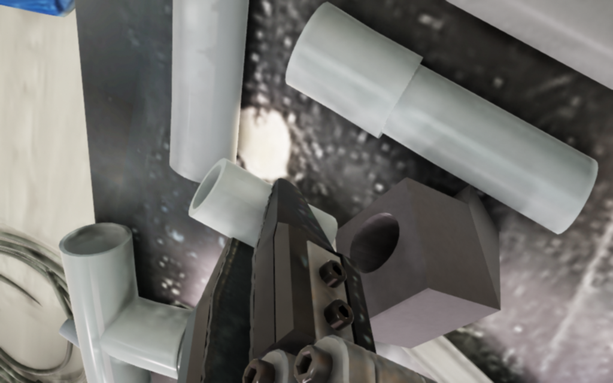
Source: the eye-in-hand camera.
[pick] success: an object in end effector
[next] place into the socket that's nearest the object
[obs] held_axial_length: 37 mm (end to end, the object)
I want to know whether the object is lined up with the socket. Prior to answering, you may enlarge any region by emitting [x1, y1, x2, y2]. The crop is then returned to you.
[160, 40, 480, 360]
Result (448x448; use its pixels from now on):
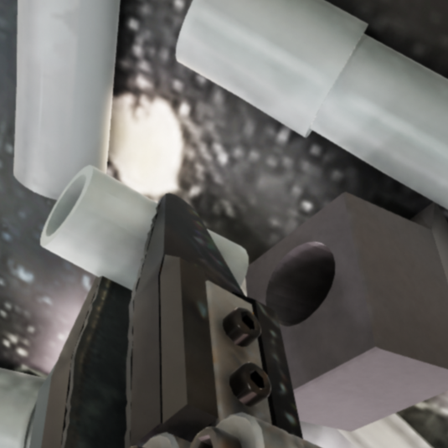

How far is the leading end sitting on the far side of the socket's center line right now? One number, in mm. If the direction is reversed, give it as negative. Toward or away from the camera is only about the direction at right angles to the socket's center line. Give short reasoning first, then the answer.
Leading end at [215, 282], socket at [298, 283]
Gap along the axis ≈ 19.3 mm
Pushed straight in, it lands at [284, 304]
Its miss has a component of 6.8 px to the far side
Scale that way ≈ 2.7 px/mm
Offset = 6.8 / 2.7 = 2.5 mm
=> 2.5

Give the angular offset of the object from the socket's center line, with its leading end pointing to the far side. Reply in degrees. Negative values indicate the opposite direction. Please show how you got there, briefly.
If it were straight, the object would be seen about 59° from end-on
It's seen about 60° from end-on
Its rear end leans 60 - 59 = 1° to the far side, so its leading end points to the near side
=> -1

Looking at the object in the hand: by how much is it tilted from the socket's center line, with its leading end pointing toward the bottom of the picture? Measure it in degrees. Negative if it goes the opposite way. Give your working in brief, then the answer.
Leading end at [215, 282]
30 mm back along its center line: [96, 220]
If it were straight, that would be at [88, 242]
The difference has a component of 23.5 px toward the top of the picture
At about 5.17 px/mm, that's 23.5 / 5.17 = 4.5 mm
Its rear end leans asin(4.5 / 30) = 9° that way, so its leading end points toward the bottom of the picture
=> 9
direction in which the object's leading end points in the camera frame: [0.78, 0.45, 0.44]
